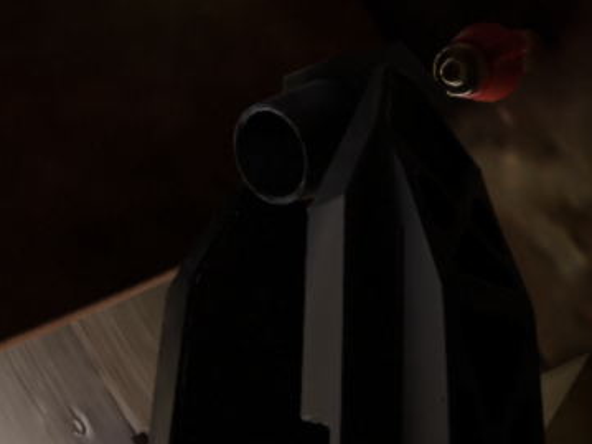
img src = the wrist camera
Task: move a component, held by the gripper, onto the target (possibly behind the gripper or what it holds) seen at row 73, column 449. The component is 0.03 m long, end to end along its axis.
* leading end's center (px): [390, 112]
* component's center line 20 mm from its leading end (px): [315, 139]
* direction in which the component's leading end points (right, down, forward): [0.66, -0.11, 0.74]
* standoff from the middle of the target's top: 33.4 mm
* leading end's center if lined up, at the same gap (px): [373, 96]
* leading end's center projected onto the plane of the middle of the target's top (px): [464, 86]
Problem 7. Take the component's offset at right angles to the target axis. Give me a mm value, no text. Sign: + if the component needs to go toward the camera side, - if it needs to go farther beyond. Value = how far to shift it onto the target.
-2.3
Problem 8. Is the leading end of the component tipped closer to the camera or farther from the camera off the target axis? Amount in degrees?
7 degrees closer
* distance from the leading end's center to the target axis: 4.2 mm
